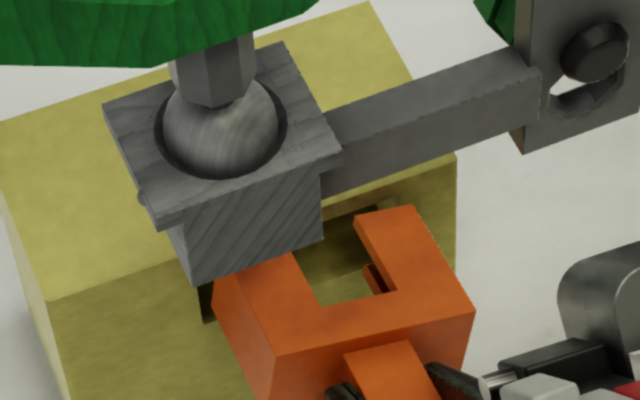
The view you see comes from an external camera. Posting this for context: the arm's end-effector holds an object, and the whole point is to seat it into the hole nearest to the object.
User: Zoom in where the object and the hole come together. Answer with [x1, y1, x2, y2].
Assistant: [140, 20, 520, 400]
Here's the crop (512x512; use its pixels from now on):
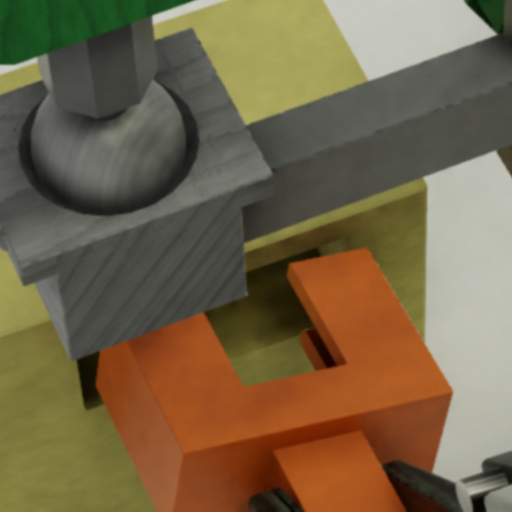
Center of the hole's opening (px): (216, 324)
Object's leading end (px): (231, 315)
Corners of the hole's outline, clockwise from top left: (72, 332), (350, 235), (352, 316), (84, 411)
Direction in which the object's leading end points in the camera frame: [-0.38, -0.68, 0.63]
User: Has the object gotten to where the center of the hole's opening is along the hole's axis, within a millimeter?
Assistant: No
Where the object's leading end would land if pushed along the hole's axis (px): (218, 289)
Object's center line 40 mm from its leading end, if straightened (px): (321, 500)
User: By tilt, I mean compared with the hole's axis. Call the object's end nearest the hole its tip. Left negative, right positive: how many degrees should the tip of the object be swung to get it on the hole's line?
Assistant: 2°
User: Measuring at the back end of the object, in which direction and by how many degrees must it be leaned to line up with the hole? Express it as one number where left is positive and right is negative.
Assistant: +2°
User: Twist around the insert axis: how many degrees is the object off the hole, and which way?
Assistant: 12°, clockwise
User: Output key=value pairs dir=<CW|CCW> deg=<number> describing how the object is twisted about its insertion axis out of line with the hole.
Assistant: dir=CW deg=12
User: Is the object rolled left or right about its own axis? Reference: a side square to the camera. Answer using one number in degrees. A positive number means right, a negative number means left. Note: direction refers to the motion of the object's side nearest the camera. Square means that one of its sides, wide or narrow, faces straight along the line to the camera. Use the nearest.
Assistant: 26
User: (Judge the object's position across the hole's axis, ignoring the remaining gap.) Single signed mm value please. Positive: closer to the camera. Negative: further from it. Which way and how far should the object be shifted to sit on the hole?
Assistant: -9
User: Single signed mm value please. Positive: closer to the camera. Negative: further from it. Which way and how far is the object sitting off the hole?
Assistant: 9
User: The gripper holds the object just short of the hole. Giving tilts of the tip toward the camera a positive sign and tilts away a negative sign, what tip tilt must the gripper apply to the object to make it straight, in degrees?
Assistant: +5°
